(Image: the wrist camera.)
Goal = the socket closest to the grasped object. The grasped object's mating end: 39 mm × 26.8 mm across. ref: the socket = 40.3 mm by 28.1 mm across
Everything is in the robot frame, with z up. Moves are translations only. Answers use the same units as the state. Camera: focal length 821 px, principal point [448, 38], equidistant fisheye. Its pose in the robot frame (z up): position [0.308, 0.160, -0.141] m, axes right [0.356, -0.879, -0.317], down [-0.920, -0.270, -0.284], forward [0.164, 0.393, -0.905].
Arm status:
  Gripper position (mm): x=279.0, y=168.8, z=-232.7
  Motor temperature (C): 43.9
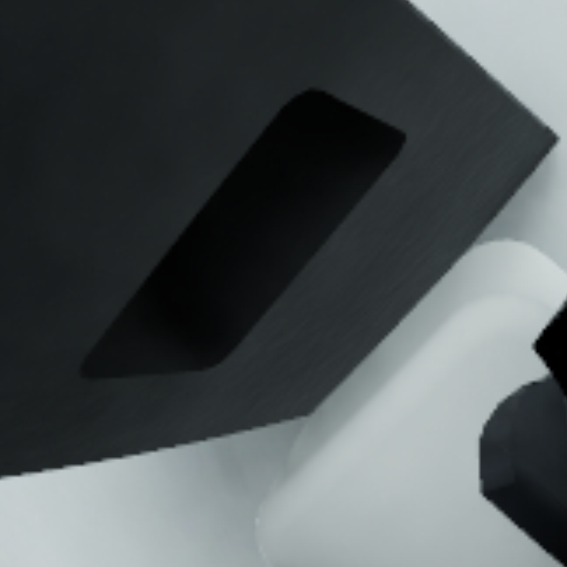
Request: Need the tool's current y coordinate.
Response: 168.8
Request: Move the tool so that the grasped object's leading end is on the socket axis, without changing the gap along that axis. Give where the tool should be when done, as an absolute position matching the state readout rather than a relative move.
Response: x=278.6, y=168.9, z=-231.8
